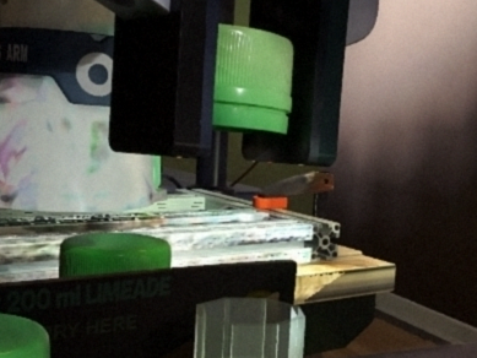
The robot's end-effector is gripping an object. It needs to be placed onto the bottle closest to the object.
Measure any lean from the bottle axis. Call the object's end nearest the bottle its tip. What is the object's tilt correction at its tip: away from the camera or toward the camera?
The tip needs 4° away from the camera.
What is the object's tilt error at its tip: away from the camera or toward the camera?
The tip is off by 4° toward the camera.
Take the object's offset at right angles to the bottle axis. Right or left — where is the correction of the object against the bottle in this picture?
Right
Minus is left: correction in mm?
7.1 mm
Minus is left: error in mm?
-7.1 mm
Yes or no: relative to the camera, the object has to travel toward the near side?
Yes
